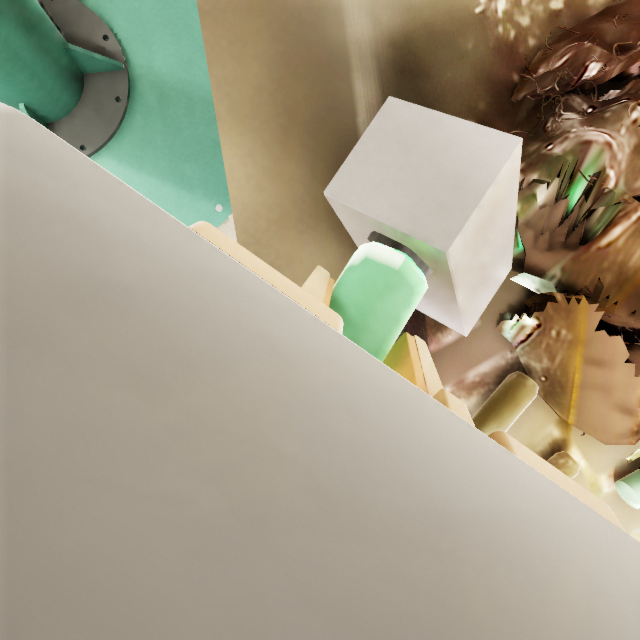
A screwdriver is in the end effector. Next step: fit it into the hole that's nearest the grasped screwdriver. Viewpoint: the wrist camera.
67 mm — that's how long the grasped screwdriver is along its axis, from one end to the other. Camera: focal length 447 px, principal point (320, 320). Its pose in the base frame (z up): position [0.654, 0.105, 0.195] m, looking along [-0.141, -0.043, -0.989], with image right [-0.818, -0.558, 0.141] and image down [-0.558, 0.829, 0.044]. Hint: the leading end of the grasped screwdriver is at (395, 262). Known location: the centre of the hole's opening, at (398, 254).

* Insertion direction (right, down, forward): [0.56, -0.83, 0.04]
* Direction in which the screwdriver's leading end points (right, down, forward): [0.53, -0.82, 0.23]
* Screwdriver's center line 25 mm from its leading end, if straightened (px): (347, 333)
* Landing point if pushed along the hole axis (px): (406, 244)
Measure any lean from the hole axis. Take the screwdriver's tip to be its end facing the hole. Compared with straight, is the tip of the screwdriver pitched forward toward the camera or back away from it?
The tip is pitched back away from the camera.
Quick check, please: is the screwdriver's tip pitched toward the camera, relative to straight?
No
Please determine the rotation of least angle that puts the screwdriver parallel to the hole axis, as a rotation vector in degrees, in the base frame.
[-11, 0, 1]
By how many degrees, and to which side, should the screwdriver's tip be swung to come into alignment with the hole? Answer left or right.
2 degrees, right
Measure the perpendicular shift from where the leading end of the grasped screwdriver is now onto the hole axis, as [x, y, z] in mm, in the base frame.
[-2.6, 0.0, -14.1]
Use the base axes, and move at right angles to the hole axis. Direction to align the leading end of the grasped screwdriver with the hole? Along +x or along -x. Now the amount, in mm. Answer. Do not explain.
-x, 2.6 mm
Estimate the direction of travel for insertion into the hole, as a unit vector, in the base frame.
[0.00, -1.00, 0.00]
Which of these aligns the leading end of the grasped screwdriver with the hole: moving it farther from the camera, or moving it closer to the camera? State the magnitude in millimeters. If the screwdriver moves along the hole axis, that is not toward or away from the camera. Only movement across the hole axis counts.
Farther, 14.3 mm
